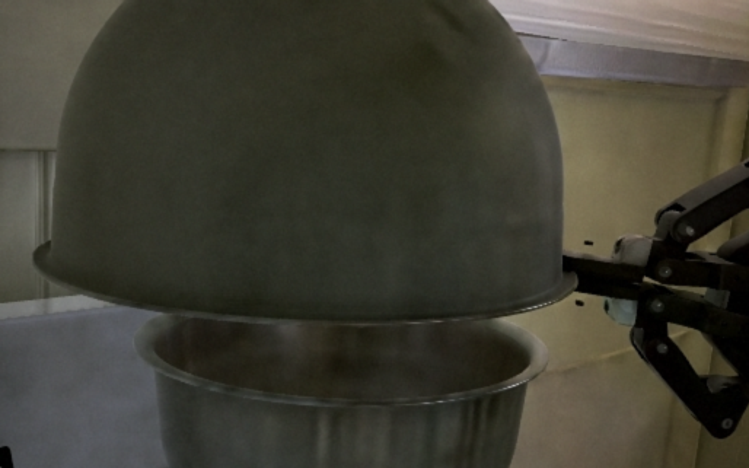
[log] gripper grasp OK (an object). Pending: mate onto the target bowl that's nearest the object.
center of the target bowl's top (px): [347, 335]
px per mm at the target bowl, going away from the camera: 0.6
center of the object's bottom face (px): [317, 259]
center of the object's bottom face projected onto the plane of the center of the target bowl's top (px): [314, 342]
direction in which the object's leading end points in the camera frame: [-0.07, 0.97, 0.22]
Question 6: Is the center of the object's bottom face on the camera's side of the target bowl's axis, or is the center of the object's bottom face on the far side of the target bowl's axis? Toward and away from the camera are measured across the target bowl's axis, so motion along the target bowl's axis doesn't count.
camera's side
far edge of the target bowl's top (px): [346, 292]
